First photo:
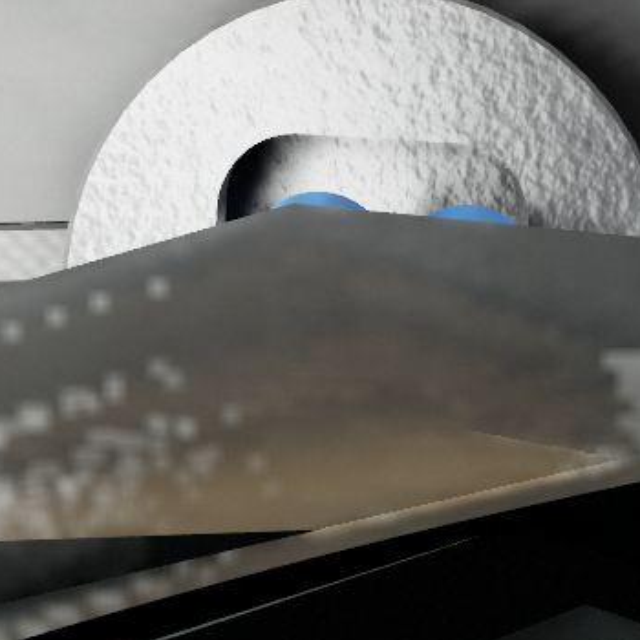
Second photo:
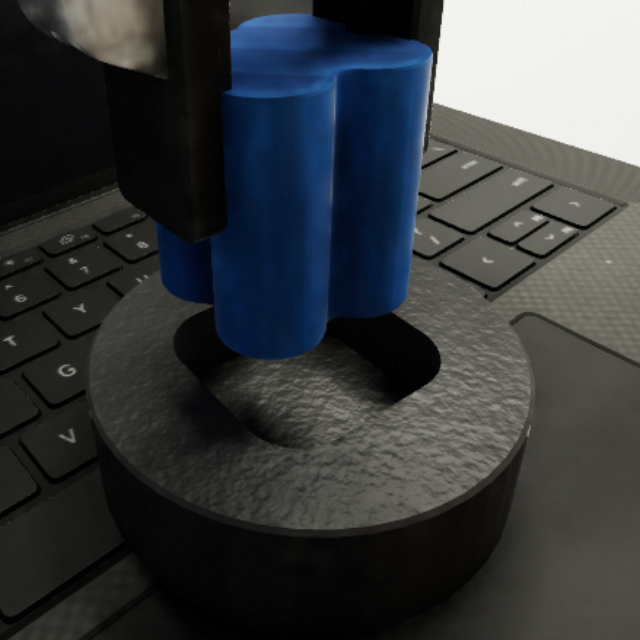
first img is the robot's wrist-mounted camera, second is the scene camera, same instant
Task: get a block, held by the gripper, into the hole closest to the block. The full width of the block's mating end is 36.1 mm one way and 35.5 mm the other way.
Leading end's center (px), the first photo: (385, 343)

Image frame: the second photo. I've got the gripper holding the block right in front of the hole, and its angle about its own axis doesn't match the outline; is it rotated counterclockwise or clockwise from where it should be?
It's rotated 2° clockwise from where it should be.
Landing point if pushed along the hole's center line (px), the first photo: (383, 322)

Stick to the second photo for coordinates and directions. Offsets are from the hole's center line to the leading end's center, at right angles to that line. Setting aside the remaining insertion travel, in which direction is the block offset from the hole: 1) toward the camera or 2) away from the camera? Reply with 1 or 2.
2

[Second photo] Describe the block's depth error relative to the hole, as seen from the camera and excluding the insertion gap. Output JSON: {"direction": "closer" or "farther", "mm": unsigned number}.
{"direction": "farther", "mm": 1.3}
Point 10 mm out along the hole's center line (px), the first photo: (368, 308)
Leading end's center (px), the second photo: (281, 282)
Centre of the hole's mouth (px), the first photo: (367, 294)
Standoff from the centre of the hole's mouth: 13.3 mm
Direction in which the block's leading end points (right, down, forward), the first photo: [-0.01, -0.21, 0.98]
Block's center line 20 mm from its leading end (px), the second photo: (281, 178)

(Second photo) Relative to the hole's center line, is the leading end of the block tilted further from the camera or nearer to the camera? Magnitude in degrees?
Nearer, 1 deg
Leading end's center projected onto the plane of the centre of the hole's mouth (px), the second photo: (281, 341)
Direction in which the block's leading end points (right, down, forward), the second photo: [0.04, 0.86, 0.50]
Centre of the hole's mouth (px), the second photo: (303, 346)
